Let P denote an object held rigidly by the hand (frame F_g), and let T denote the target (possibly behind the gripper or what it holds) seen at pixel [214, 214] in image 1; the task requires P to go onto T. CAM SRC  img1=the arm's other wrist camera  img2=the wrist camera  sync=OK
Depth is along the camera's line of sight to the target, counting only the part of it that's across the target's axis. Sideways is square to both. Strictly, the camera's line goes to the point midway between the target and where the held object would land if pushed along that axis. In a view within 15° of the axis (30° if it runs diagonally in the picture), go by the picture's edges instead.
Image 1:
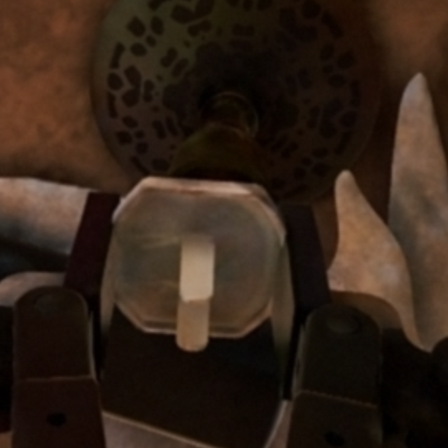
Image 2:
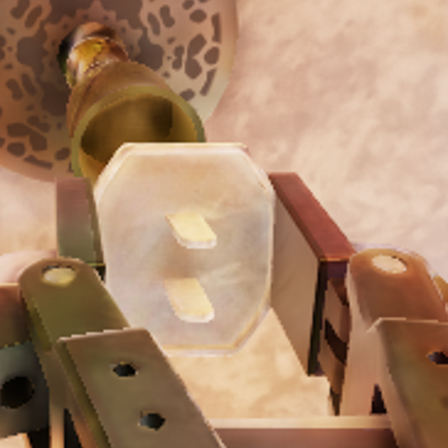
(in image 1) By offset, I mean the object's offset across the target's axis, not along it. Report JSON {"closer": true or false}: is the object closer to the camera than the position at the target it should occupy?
{"closer": true}
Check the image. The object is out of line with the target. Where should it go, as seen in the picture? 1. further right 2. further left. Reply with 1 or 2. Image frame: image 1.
1
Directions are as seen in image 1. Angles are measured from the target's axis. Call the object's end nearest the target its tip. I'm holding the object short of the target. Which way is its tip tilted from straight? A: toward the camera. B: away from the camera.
A
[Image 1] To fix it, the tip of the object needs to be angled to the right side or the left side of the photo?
It needs to be angled to the right side.
